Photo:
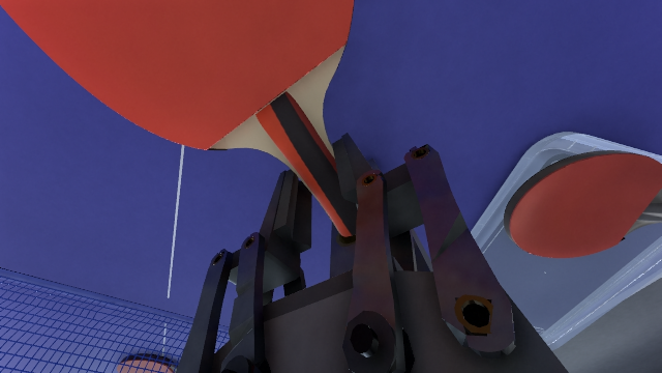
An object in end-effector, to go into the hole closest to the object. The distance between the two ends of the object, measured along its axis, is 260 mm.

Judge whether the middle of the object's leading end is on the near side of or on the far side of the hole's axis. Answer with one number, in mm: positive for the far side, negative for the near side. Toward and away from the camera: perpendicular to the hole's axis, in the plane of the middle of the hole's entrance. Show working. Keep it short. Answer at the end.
Leading end at x=358, y=222, hole at x=358, y=227
Gap along the axis ≈ 4.8 mm
Pushed straight in, it lands at x=362, y=226
Its miss has a component of 1.0 px to the near side
Scale that way ≈ 0.73 px/mm
Offset = 1.0 / 0.73 = 1.4 mm
=> -1.4
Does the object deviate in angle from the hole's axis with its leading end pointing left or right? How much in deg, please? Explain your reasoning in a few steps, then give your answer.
Leading end at x=358, y=222
50 mm back along its center line: x=323, y=173
If it were straight, that would be at x=320, y=173
The difference has a component of 1.6 px right
At about 1.46 px/mm, that's 1.6 / 1.46 = 1.1 mm
Its back end leans asin(1.1 / 50) = 1° that way, so its leading end points left
=> Left, 1 deg
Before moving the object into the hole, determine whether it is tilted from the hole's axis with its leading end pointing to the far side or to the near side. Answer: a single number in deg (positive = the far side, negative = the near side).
4
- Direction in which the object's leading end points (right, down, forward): [0.54, 0.73, 0.41]
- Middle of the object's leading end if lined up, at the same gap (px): x=355, y=223
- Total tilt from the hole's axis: 4 deg
